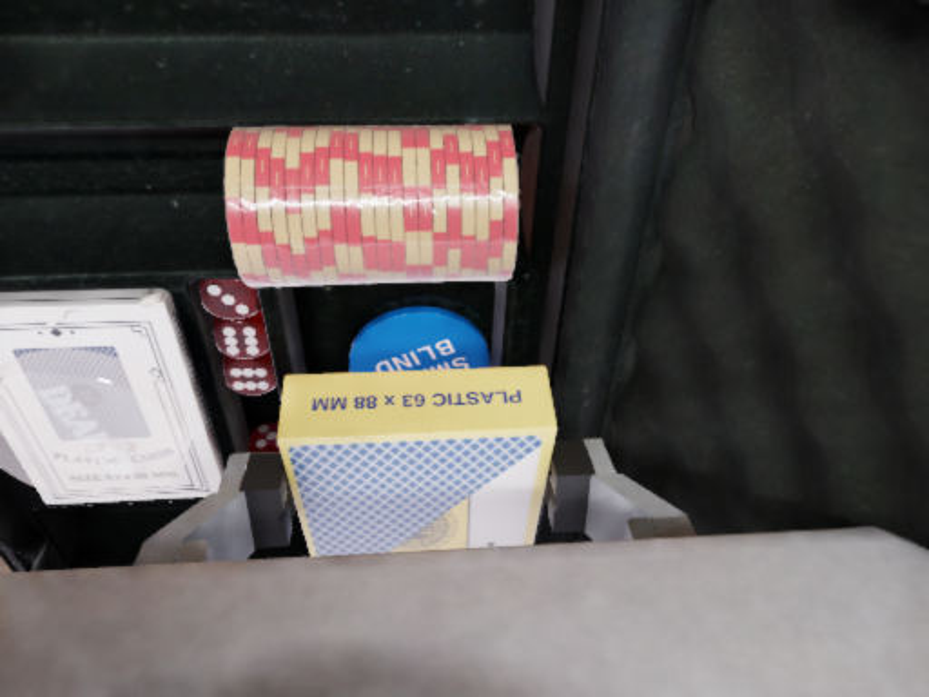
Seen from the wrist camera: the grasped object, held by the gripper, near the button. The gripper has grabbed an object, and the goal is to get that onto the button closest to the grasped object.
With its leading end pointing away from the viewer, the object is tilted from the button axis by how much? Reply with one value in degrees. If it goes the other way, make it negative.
-6

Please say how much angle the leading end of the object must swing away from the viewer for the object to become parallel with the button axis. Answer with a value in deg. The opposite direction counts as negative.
6

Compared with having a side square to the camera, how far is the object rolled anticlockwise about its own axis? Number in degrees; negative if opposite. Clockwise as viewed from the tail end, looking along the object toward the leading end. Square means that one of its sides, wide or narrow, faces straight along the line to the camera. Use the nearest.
0

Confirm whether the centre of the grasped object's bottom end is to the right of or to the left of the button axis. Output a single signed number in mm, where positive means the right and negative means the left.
-1.1

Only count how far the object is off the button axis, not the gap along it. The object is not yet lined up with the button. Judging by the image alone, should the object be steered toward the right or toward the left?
Toward the right

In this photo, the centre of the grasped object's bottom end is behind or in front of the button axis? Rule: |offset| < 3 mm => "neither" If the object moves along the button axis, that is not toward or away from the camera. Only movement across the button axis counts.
in front

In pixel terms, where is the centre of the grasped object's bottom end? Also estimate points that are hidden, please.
(420, 468)

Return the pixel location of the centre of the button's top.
(420, 367)

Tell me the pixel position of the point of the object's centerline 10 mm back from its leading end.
(421, 498)

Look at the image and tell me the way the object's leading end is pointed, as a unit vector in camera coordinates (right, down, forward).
[-0.07, -0.74, 0.67]

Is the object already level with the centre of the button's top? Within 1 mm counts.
no

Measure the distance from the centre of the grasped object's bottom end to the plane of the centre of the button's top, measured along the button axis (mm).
47.3 mm

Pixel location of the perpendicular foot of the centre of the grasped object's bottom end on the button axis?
(424, 477)

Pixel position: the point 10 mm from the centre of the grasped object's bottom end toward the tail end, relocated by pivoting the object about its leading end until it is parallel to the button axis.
(421, 496)
